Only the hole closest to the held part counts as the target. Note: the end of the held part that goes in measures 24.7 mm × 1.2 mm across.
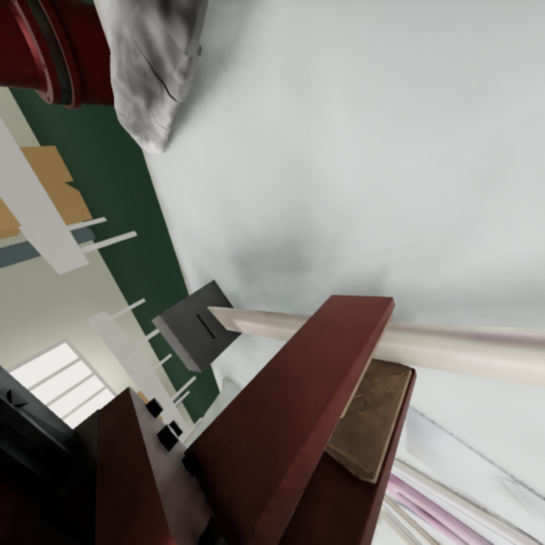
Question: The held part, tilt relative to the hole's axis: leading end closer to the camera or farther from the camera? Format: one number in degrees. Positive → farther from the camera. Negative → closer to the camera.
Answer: -4
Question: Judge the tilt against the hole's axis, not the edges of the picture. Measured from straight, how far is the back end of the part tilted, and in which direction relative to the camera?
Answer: 4°, away from the camera
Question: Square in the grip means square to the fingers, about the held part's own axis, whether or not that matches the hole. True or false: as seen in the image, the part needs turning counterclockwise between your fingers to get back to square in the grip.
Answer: False
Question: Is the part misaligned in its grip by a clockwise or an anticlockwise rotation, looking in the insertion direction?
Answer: Anticlockwise
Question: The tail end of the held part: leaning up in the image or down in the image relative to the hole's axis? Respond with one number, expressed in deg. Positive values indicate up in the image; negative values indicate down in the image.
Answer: -13
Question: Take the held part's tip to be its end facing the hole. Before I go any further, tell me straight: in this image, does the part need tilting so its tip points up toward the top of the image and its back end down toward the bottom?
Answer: No
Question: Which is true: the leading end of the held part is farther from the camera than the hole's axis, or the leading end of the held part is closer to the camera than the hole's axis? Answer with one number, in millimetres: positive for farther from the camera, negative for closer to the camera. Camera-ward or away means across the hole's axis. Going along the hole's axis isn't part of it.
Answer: 3
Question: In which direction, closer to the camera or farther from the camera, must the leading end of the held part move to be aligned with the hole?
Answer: Closer
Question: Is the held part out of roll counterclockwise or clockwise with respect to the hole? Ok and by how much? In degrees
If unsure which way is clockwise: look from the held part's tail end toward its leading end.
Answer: Counterclockwise, 10°
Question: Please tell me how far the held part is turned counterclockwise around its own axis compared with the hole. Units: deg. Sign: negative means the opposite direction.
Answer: 10
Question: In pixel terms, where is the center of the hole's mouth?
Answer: (206, 327)
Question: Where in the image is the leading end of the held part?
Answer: (217, 318)
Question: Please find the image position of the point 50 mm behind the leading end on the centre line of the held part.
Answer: (259, 323)
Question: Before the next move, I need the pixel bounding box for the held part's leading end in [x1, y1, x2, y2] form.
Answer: [207, 306, 227, 329]
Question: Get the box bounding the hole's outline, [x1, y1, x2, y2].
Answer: [196, 314, 215, 339]
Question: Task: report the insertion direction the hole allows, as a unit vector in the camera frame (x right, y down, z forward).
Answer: [-0.60, 0.30, 0.74]
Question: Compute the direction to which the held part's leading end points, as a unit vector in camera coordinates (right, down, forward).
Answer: [-0.70, 0.10, 0.71]
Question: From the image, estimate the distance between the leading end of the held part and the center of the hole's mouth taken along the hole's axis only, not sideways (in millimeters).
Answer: 18 mm
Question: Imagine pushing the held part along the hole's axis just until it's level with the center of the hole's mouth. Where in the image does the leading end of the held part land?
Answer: (208, 321)
